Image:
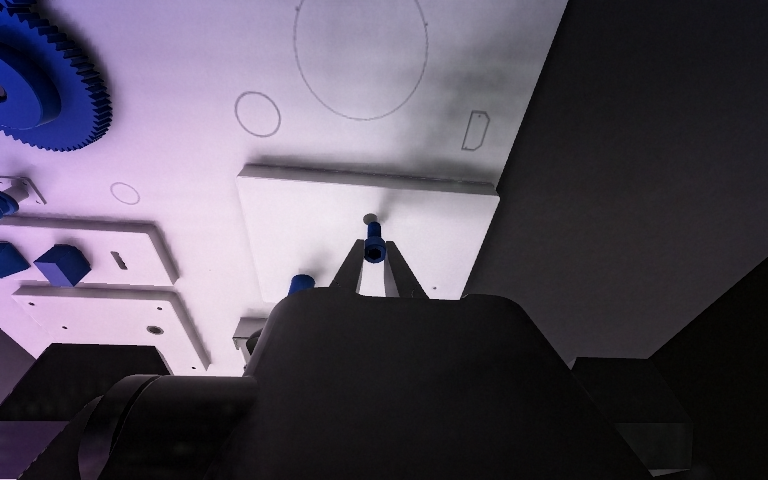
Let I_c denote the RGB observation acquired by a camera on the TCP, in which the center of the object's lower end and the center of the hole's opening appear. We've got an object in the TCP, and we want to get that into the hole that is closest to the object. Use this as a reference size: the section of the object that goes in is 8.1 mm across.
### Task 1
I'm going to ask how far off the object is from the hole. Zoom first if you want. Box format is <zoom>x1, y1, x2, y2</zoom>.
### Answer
<zoom>300, 180, 400, 280</zoom>
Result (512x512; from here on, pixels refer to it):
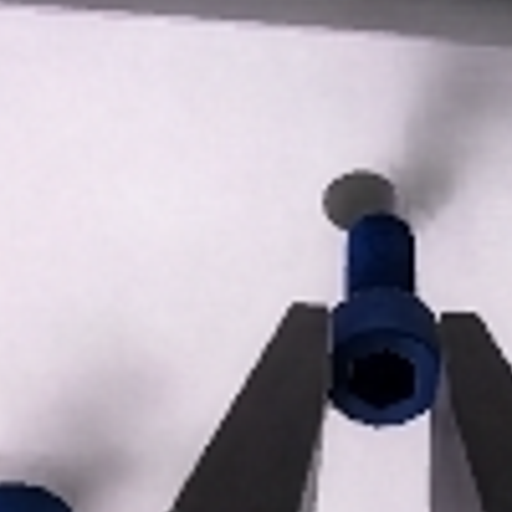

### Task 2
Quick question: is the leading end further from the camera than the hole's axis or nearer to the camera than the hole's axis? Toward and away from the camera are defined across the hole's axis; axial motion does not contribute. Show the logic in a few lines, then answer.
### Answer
Leading end at (380, 239), hole at (361, 203)
Gap along the axis ≈ 4.1 mm
Pushed straight in, it lands at (380, 219)
Its miss has a component of 16.4 px further from the camera
Scale that way ≈ 6.88 px/mm
Offset = 16.4 / 6.88 = 2.4 mm
Answer: further

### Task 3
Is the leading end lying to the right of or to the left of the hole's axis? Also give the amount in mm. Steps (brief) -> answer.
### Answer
Leading end at (380, 239), hole at (361, 203)
Gap along the axis ≈ 4.1 mm
Pushed straight in, it lands at (380, 219)
Its miss has a component of 18.2 px to the right
Scale that way ≈ 8.39 px/mm
Offset = 18.2 / 8.39 = 2.2 mm
Answer: right, 2.2 mm

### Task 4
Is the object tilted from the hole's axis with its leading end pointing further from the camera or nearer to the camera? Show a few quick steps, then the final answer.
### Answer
If it were straight, the object would be seen about 36° from end-on
It's seen about 30° from end-on
Its back end leans 36 - 30 = 6° nearer to the camera, so its leading end points further from the camera
Answer: further
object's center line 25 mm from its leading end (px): (382, 361)
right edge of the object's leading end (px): (415, 239)
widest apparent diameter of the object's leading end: 70 px
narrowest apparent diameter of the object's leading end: 60 px
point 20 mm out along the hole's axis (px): (361, 308)
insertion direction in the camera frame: [-0.04, -0.62, 0.78]
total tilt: 6°
